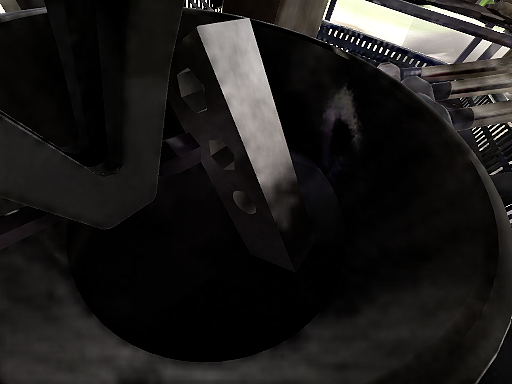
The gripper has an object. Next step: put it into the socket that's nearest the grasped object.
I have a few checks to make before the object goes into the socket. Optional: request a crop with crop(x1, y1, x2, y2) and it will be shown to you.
crop(140, 80, 260, 200)
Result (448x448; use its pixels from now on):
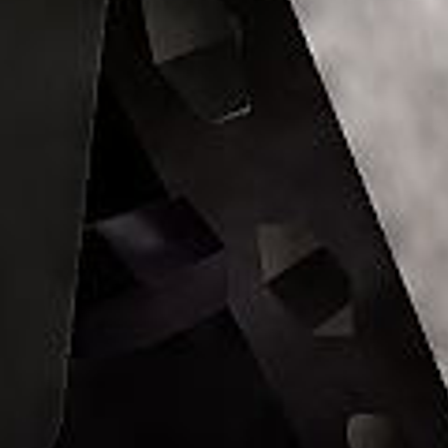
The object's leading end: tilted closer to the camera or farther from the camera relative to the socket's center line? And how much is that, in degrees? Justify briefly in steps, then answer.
Leading end at [187, 254]
10 mm back along its center line: [93, 296]
If it were straight, that would be at [95, 308]
The difference has a component of 4.7 px closer to the camera
At about 4.43 px/mm, that's 4.7 / 4.43 = 1.1 mm
Its tail end leans asin(1.1 / 10) = 6° that way, so its leading end points farther from the camera
=> farther, 6 degrees
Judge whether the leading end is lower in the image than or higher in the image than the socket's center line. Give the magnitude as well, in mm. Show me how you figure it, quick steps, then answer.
Leading end at [187, 254], socket at [305, 280]
Gap along the axis ≈ 9.5 mm
Pushed straight in, it lands at [260, 210]
Its miss has a component of 82.9 px up in the image
Scale that way ≈ 10.38 px/mm
Offset = 82.9 / 10.38 = 8.0 mm
=> higher, 8.0 mm
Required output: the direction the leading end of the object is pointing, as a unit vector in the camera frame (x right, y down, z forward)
[0.56, -0.49, 0.67]
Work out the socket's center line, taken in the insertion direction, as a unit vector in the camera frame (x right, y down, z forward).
[0.59, -0.58, 0.57]
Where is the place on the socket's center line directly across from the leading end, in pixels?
[237, 328]
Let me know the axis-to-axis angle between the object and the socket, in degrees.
8 degrees
